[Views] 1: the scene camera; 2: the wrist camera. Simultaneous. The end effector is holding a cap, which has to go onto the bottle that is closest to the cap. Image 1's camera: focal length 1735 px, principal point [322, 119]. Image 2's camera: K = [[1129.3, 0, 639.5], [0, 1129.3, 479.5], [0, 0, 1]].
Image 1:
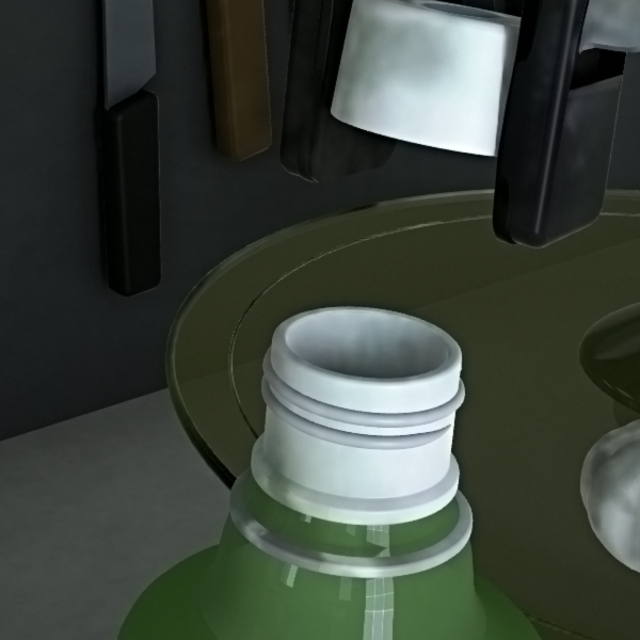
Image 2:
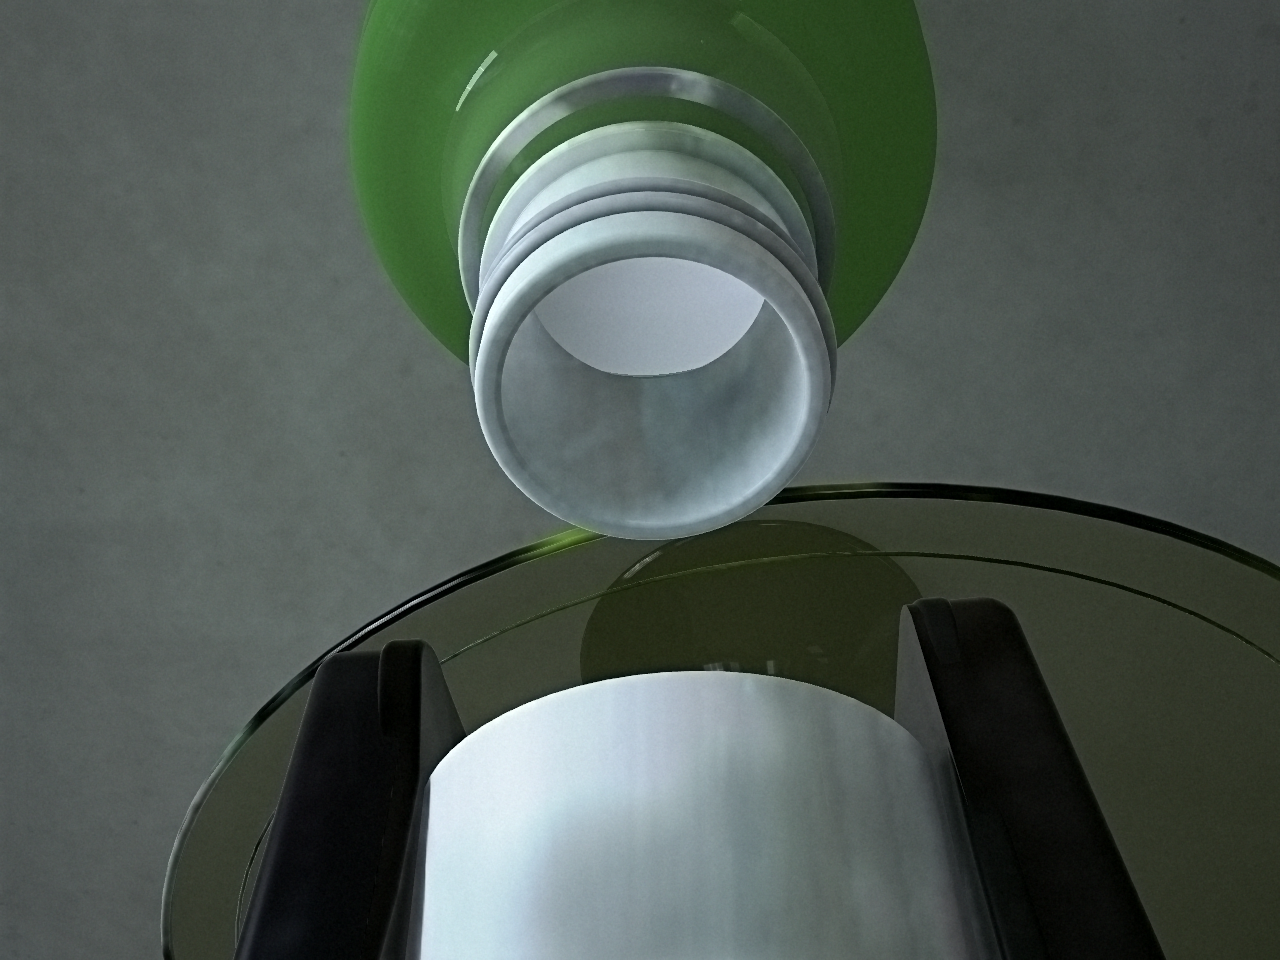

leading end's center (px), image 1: [438, 132]
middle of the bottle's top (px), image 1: [367, 341]
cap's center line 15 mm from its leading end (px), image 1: [459, 25]
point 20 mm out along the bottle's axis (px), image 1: [380, 201]
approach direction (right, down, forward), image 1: [-0.08, 0.96, 0.27]
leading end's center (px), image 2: [679, 822]
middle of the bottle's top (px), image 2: [653, 402]
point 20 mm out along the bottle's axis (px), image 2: [663, 578]
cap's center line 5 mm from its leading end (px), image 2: [684, 905]
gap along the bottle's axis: 27.2 mm
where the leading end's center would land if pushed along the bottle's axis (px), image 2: [662, 539]
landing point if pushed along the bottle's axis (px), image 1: [419, 317]
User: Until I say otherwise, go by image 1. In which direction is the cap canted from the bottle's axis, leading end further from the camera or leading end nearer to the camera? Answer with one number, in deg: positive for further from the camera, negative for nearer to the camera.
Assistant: -9
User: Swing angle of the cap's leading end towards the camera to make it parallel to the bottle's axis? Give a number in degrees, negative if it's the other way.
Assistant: -9
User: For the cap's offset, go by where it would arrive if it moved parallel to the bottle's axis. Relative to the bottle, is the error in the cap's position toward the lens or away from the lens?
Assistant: Away from the lens
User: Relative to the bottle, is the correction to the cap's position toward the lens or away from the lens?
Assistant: Toward the lens
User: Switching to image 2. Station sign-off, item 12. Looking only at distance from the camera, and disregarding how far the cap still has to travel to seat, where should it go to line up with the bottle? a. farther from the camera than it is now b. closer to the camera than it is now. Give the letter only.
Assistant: b
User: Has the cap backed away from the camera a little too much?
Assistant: Yes
